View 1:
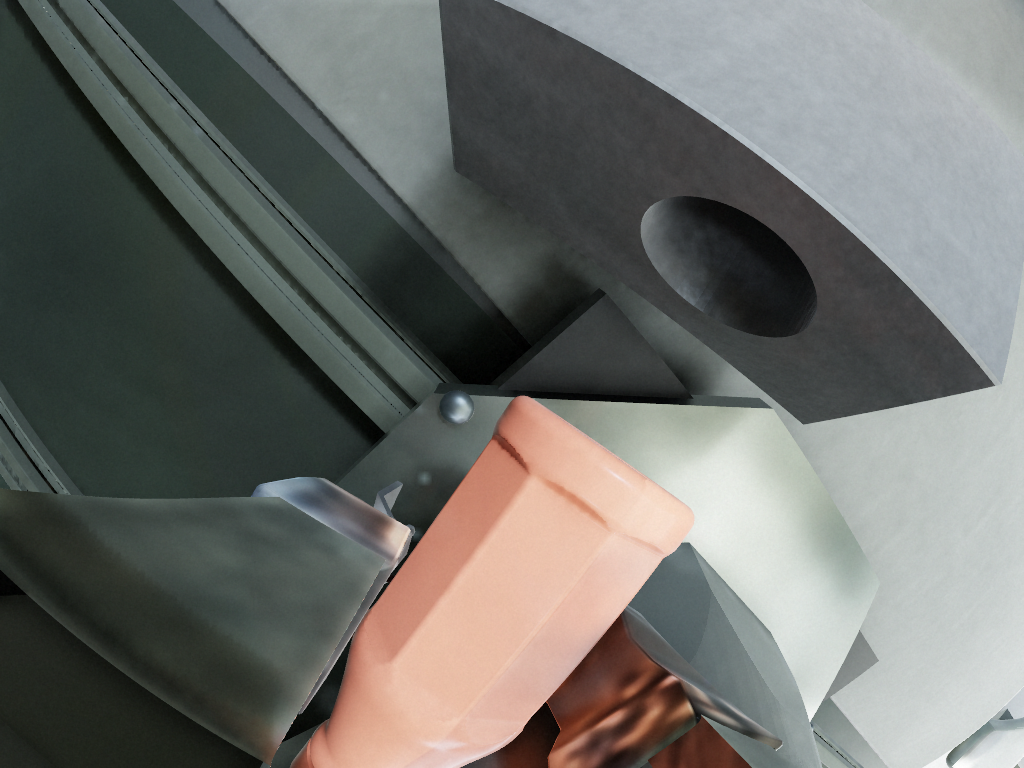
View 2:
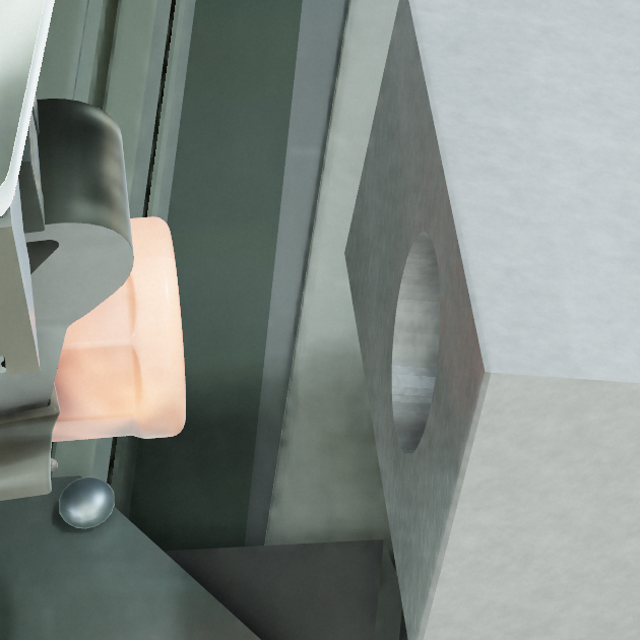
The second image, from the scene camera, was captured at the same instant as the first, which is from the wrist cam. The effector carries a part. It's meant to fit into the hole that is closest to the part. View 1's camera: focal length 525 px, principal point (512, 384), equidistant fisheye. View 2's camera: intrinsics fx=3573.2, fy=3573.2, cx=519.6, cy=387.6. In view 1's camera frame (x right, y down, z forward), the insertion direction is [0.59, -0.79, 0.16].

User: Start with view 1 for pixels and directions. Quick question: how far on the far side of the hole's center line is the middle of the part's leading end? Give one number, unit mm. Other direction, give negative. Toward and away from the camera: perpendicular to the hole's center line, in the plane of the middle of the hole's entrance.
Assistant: -0.1
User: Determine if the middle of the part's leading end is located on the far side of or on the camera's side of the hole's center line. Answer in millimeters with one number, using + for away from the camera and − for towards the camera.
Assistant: -0.1
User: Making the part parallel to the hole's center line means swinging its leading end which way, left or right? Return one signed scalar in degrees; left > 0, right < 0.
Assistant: 0.1
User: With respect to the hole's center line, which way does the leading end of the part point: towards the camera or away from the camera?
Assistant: Towards
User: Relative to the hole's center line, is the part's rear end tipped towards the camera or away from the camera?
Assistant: Away
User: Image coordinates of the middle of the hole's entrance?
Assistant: (725, 272)
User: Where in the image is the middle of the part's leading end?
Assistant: (610, 452)
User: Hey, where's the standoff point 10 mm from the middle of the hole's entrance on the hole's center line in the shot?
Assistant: (694, 322)
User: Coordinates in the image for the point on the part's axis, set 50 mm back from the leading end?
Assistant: (410, 713)
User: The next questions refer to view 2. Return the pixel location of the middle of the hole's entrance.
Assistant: (415, 343)
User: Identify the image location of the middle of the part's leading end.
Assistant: (176, 325)
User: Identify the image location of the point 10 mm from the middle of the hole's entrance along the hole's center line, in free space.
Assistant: (341, 338)
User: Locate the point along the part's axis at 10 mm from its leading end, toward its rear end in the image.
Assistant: (100, 331)
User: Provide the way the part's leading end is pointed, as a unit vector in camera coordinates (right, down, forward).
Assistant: [0.99, -0.08, 0.15]
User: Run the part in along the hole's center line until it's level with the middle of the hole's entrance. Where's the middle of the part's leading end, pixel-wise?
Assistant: (415, 343)
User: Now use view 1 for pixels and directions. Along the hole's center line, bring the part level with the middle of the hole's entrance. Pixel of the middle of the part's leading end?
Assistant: (725, 272)
